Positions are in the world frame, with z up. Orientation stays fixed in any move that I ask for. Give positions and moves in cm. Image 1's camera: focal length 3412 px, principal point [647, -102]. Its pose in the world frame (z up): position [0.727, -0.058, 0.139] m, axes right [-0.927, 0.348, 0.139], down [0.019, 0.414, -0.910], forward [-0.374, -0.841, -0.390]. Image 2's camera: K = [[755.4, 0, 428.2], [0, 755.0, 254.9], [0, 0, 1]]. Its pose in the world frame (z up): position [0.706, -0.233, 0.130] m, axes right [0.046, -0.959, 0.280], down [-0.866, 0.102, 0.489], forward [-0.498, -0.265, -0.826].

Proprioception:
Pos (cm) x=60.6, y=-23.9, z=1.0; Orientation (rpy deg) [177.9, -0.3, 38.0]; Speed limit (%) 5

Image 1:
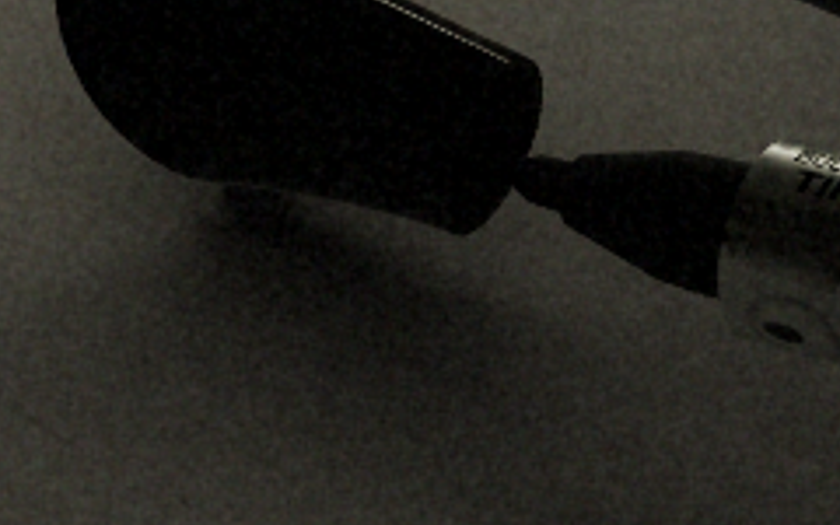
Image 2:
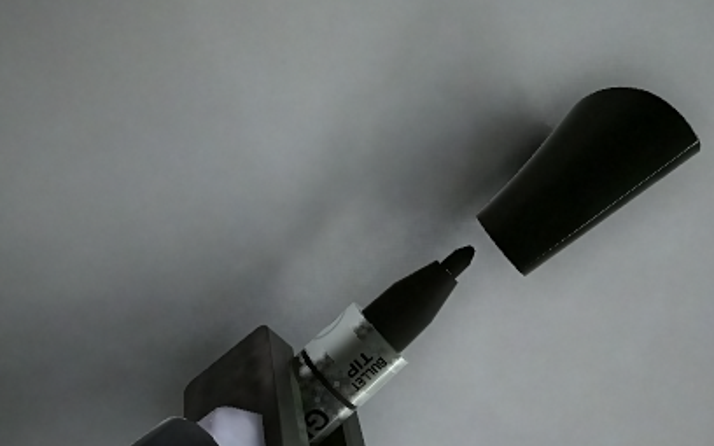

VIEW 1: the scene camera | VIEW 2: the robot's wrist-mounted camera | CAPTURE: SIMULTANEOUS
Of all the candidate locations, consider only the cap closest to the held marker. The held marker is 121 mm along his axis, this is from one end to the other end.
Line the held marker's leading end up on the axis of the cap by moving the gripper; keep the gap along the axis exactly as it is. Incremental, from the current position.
x=-0.3, y=-0.3, z=-0.1
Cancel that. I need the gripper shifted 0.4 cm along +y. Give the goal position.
x=60.6, y=-23.5, z=1.0
